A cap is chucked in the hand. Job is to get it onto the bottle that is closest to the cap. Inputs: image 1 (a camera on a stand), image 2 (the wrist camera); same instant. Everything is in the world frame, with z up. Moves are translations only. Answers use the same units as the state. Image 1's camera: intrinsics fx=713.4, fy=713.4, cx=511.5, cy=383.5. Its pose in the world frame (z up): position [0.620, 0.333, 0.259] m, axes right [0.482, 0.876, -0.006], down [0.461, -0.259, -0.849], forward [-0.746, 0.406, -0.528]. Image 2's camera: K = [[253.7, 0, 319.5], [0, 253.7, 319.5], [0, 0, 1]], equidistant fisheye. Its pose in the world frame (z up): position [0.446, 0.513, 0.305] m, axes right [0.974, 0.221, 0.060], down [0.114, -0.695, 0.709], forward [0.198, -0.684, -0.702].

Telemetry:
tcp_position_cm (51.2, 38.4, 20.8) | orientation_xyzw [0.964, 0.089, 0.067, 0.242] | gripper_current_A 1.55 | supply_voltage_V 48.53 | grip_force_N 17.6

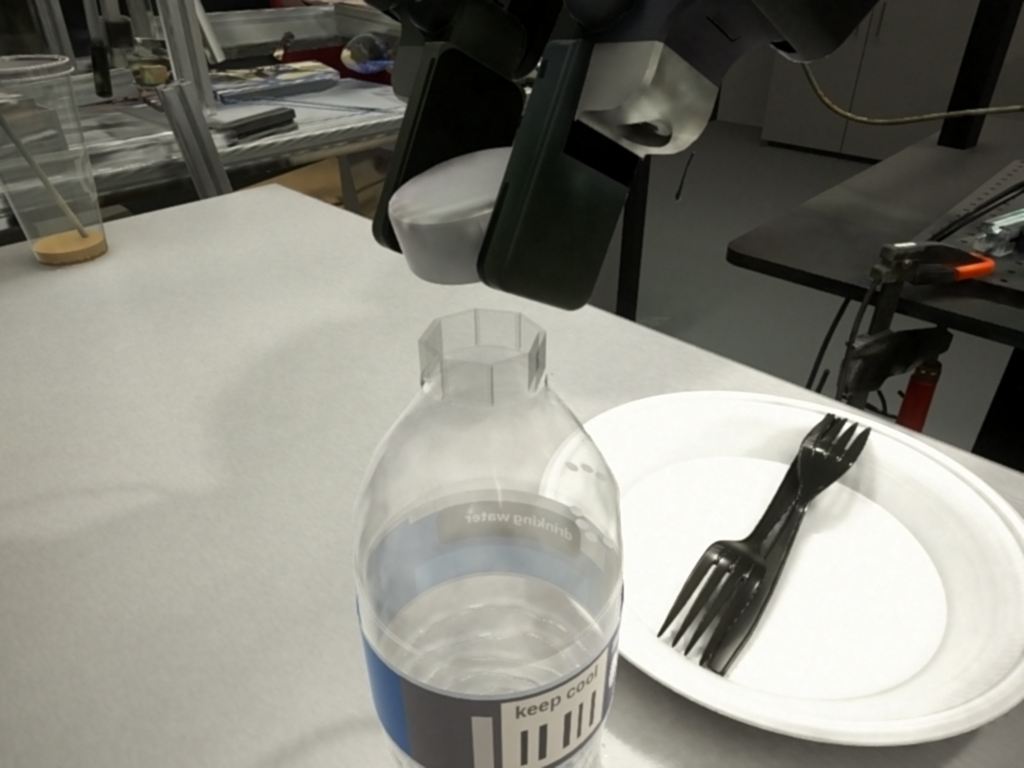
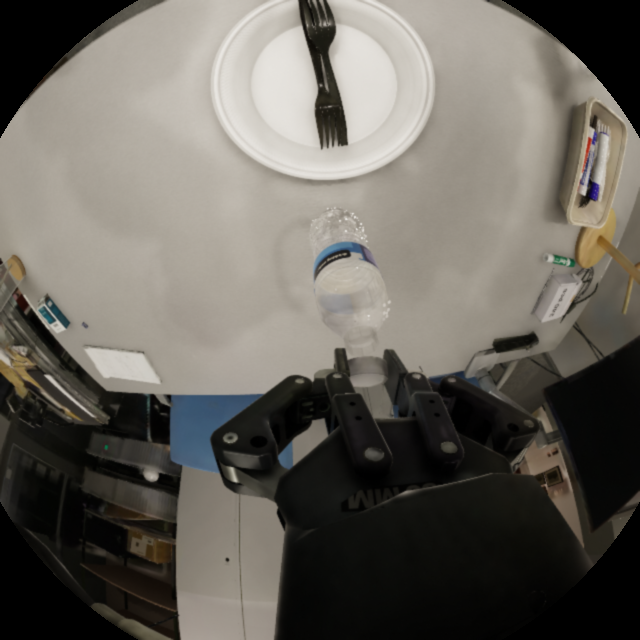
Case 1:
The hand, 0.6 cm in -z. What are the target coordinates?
(51.2, 38.4, 20.2)
